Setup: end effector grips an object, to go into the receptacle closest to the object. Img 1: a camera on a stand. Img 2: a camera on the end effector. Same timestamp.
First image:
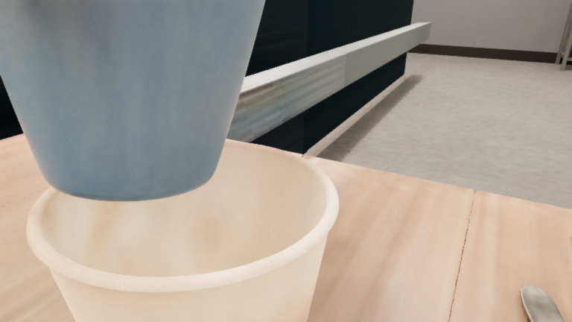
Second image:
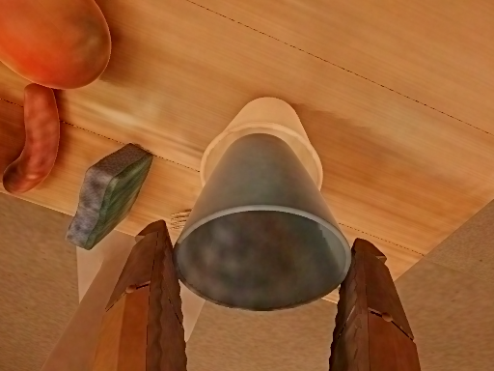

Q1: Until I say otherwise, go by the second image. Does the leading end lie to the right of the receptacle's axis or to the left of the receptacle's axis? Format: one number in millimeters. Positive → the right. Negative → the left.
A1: -2

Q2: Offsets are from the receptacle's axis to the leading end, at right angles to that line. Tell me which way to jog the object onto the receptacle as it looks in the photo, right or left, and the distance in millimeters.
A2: Right, 2 millimeters

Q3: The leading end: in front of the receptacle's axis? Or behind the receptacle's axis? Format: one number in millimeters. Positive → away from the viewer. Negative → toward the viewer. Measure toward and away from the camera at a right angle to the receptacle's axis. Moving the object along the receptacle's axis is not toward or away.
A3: -18

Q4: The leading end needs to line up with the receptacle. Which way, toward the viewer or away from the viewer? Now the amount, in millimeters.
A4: Away, 18 mm

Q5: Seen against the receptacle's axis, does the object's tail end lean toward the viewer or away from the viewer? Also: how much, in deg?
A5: Away, 4°

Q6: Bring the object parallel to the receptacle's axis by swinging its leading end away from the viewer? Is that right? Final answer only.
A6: Yes

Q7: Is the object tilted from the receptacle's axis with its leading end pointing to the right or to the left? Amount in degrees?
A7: Left, 6°

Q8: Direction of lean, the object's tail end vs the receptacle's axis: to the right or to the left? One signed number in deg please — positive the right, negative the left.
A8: 6
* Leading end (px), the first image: [134, 172]
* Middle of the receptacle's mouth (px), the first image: [192, 188]
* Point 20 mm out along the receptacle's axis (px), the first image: [187, 126]
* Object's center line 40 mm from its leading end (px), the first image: [131, 37]
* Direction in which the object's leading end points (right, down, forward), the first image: [-0.10, 0.95, 0.31]
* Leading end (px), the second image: [258, 163]
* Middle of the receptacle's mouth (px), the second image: [259, 181]
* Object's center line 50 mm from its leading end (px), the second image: [259, 217]
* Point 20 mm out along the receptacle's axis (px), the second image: [257, 198]
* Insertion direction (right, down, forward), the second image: [0.11, -0.59, 0.80]
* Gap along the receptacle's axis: 4 mm
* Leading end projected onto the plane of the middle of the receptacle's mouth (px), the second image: [259, 159]
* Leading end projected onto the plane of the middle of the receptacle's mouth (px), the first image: [136, 185]

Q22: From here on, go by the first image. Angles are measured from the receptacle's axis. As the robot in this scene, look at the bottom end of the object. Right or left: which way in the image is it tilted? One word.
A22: left
